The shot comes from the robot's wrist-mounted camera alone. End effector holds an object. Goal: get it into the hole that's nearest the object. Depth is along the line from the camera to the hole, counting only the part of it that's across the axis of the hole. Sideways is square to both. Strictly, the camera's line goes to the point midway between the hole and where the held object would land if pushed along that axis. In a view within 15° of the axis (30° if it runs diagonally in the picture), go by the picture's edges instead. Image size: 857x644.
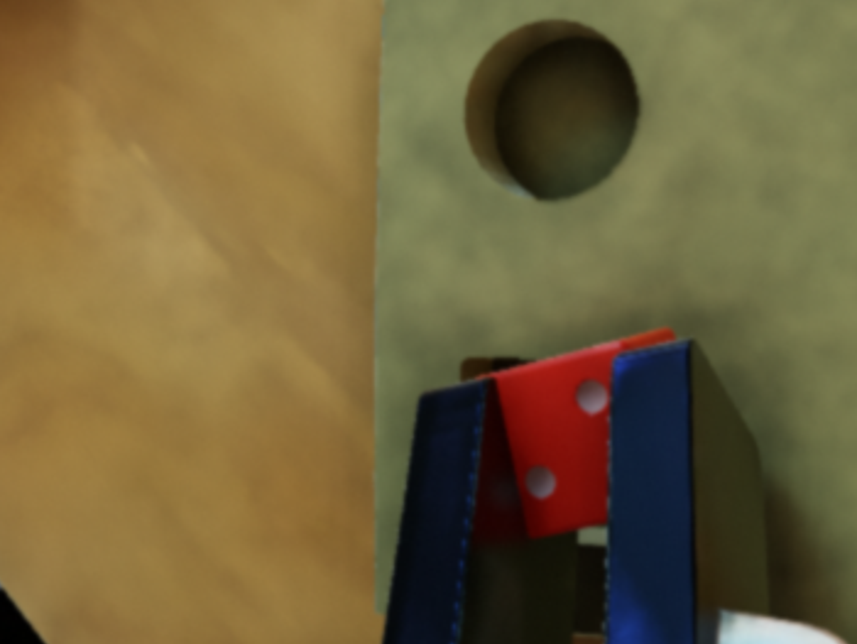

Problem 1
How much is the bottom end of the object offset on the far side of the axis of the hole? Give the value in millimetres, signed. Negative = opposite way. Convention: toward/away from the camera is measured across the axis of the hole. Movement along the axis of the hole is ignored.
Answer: -9.2

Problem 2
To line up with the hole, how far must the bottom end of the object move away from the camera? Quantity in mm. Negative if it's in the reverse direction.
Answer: 9.2

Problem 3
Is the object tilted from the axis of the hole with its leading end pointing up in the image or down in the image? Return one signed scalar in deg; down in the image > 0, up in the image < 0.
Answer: -1.6

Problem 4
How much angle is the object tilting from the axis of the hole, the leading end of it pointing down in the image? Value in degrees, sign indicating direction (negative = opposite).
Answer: -1.6

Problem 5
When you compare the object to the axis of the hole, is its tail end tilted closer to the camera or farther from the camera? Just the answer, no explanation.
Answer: farther

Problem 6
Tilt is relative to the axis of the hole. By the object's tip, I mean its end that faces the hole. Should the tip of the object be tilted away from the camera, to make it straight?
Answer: Yes

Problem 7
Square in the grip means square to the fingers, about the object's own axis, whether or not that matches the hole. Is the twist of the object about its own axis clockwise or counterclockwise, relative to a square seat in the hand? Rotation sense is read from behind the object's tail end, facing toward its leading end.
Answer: counterclockwise

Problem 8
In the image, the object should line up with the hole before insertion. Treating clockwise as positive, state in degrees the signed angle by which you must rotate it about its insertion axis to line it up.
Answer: +15.3°

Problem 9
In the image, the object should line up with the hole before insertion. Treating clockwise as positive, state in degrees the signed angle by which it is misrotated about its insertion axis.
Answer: -15.3°
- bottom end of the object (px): [622, 419]
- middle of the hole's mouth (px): [547, 451]
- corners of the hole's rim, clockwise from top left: [460, 356], [638, 360], [638, 546], [460, 535]
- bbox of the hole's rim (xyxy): [460, 356, 638, 546]
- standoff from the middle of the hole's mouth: 2.1 mm
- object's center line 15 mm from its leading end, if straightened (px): [578, 435]
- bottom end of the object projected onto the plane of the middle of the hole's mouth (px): [627, 417]
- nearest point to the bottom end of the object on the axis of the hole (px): [541, 453]
